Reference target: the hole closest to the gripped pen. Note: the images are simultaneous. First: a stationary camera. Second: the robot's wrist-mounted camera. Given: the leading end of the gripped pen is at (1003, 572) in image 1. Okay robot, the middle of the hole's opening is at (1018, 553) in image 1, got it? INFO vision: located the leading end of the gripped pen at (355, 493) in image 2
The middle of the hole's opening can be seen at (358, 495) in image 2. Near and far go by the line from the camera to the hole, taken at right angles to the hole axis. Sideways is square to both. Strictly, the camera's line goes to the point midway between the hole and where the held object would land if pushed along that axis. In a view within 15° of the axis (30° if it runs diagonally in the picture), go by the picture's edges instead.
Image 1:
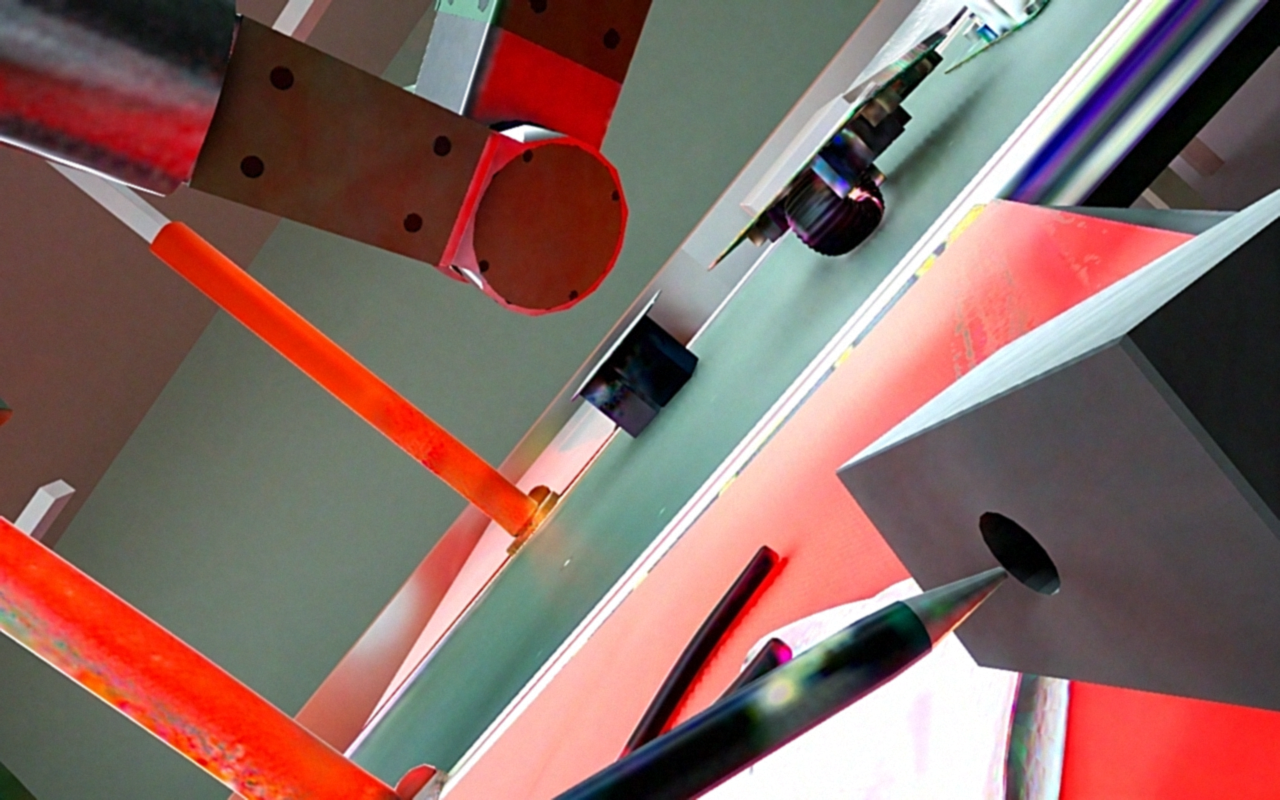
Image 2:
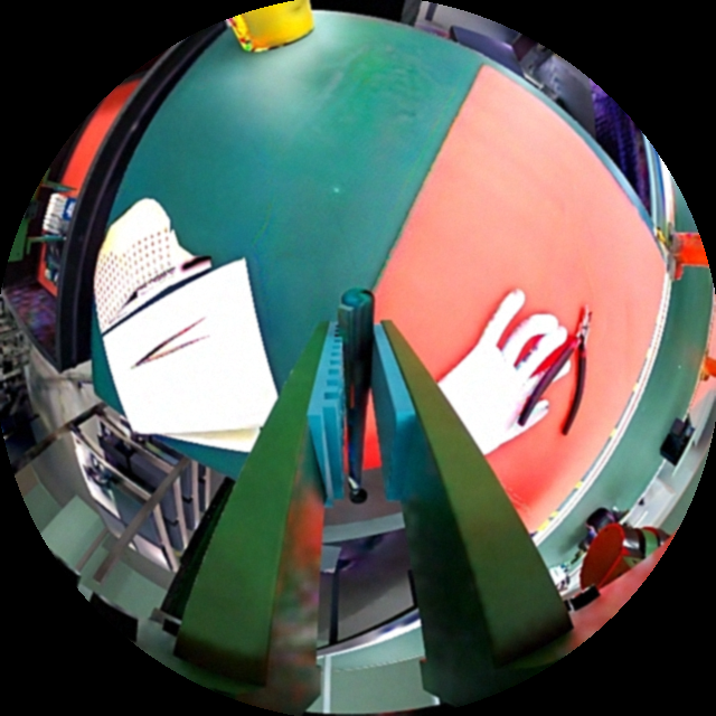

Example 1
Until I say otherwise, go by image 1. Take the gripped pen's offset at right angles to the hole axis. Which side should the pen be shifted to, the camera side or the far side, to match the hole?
The far side, 1.8 mm.
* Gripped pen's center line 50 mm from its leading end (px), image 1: (658, 778)
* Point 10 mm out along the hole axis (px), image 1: (961, 599)
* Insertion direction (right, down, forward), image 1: [0.81, -0.55, 0.20]
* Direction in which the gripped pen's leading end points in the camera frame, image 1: [0.88, -0.44, 0.19]
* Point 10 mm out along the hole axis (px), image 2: (358, 489)
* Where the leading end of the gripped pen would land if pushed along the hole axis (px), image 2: (355, 495)
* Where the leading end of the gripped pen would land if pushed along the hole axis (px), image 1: (1026, 553)
